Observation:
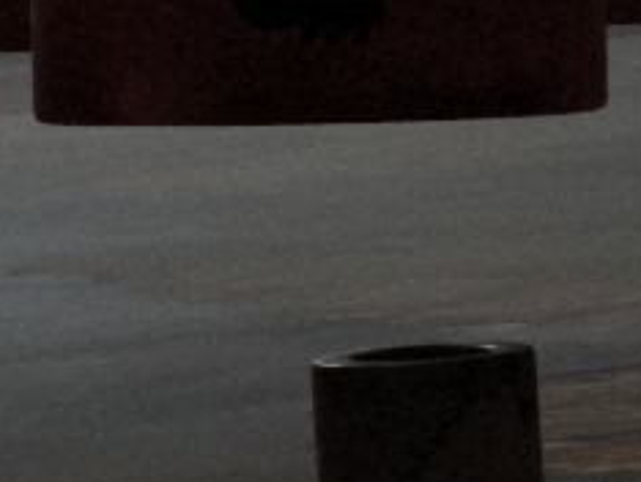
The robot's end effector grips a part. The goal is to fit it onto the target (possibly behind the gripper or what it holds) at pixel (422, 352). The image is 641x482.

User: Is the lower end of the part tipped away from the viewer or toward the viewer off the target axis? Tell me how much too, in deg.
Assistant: toward, 1°
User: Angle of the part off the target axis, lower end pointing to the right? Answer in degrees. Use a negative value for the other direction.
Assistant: -3
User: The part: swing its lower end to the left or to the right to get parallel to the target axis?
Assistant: right
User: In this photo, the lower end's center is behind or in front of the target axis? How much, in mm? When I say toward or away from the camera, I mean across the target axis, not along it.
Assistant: Unclear from this view: somewhere between 2.0 mm in front and 12.0 mm behind. I'd look again from closer, or from another side.
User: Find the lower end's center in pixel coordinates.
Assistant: (320, 116)
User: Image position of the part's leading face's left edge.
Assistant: (34, 122)
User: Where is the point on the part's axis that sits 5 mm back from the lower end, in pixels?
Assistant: (319, 74)
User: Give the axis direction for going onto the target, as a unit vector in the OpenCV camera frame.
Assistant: [0.07, 0.99, 0.13]
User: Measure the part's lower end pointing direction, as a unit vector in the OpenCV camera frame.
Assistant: [0.02, 0.99, 0.11]
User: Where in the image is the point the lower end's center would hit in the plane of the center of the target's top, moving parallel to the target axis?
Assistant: (337, 357)
